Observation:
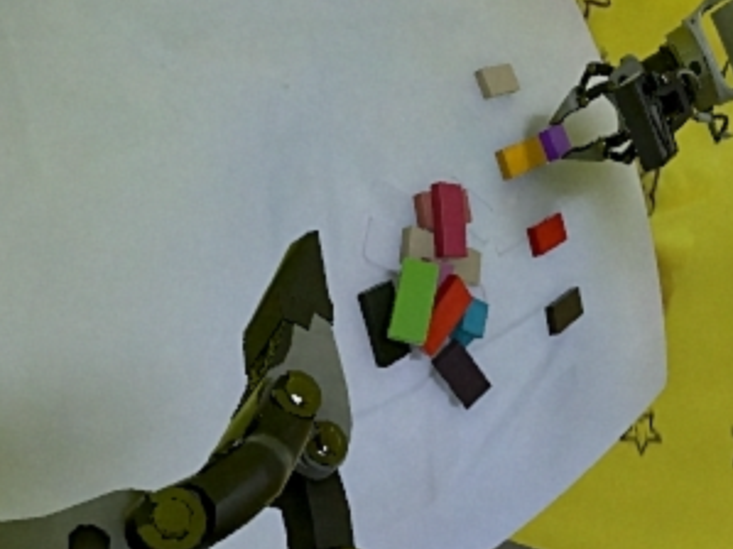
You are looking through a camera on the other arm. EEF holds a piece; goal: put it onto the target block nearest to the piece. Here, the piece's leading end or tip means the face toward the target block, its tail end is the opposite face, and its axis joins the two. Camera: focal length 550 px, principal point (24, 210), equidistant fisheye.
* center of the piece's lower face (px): (550, 143)
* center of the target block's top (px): (529, 154)
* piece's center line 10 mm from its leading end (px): (558, 139)
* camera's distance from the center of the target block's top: 61.9 cm
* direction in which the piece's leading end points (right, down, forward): [-0.23, 0.28, 0.93]
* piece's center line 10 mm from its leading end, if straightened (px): (557, 140)
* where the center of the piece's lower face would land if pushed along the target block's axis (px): (536, 148)
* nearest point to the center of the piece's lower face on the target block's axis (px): (543, 148)
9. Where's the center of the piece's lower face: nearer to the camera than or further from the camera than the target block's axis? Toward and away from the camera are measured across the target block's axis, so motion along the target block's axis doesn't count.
further
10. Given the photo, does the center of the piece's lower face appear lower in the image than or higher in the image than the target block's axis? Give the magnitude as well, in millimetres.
Hard to tell from this view: somewhere between 5.0 mm higher and 5.0 mm lower. I'd look again from closer, or from another side.
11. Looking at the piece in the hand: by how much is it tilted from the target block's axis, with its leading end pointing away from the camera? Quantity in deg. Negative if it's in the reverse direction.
-13
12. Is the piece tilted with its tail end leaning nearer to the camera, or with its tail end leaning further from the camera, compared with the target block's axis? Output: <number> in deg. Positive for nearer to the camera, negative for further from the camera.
-13
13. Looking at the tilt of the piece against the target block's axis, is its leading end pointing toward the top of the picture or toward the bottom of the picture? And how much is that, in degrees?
down, 2 deg
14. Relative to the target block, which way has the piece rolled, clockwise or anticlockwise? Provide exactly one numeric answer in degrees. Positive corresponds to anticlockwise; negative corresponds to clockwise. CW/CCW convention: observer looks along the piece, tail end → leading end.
+4
